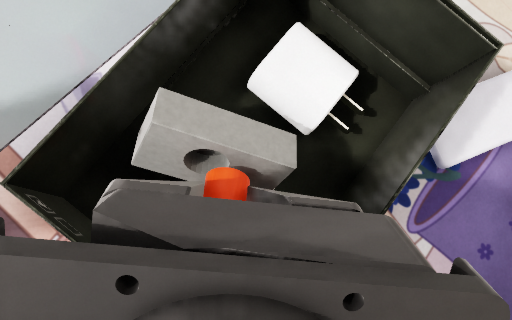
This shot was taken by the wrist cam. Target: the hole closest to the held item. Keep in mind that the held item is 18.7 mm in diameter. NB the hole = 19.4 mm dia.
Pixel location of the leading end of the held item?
[227, 179]
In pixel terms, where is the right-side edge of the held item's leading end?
[250, 183]
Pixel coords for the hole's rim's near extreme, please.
[207, 148]
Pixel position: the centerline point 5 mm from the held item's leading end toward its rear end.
[226, 190]
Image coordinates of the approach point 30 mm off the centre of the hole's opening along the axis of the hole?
[197, 227]
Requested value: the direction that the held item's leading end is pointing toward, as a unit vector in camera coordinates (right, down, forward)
[0.10, -0.81, 0.57]
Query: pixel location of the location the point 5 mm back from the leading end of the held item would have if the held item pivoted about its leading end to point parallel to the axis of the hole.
[226, 190]
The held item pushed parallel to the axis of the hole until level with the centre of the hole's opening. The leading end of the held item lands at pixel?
[228, 168]
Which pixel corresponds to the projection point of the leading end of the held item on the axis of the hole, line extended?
[204, 173]
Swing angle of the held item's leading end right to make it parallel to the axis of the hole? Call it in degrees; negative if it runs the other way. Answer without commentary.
-3.2
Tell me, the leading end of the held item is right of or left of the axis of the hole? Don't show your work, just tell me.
Right
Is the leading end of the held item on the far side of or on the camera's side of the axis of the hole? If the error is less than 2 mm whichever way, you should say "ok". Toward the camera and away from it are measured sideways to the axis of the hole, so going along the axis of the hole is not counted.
Far side
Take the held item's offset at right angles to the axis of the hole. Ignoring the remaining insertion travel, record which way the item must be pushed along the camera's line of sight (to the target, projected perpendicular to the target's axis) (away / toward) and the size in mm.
Toward, 2.7 mm
